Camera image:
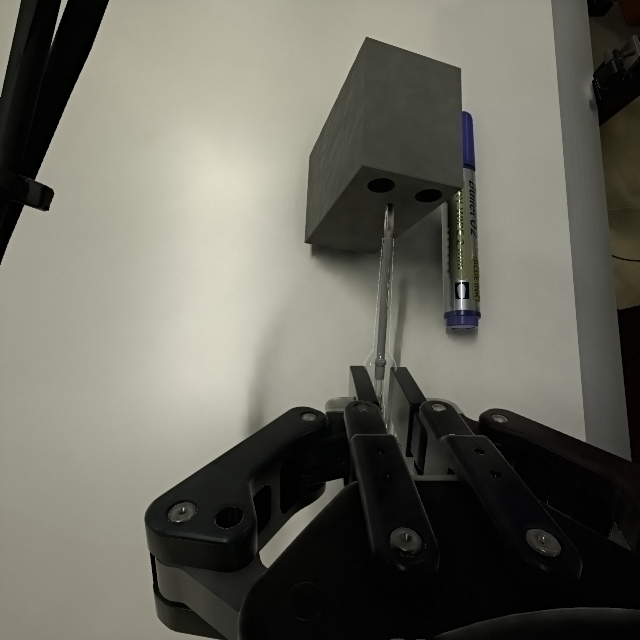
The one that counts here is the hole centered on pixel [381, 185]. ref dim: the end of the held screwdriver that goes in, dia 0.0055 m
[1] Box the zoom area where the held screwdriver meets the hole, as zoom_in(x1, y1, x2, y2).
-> zoom_in(300, 130, 450, 280)
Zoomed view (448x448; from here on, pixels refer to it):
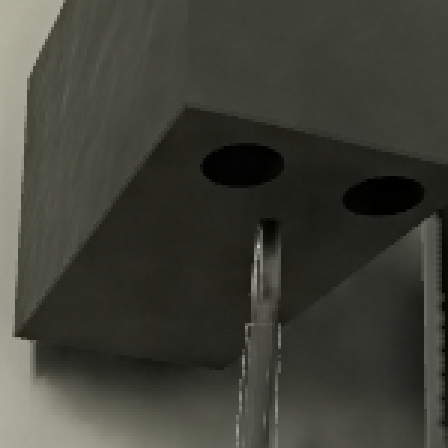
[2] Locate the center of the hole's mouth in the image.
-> [242, 166]
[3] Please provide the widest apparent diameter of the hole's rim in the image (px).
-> 84 px
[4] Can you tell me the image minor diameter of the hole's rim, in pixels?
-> 43 px
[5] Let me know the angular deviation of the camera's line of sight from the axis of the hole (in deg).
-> 60.2 deg
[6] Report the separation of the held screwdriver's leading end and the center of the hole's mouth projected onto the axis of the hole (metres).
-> 0.0041 m
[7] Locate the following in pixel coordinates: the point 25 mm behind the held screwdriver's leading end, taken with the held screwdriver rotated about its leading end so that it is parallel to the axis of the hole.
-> [267, 397]
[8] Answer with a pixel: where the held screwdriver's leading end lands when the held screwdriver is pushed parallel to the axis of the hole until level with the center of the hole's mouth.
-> [270, 191]
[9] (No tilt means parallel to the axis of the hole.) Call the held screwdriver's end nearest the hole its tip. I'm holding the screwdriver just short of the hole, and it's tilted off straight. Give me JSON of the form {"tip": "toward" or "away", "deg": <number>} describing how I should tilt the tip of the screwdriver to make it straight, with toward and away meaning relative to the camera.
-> {"tip": "away", "deg": 20.1}
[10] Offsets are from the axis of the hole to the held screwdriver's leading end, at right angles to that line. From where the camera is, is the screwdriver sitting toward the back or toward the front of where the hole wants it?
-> back
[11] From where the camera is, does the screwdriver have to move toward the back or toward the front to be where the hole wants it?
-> front
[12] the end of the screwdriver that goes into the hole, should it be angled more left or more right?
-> left
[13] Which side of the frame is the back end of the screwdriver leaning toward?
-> Left
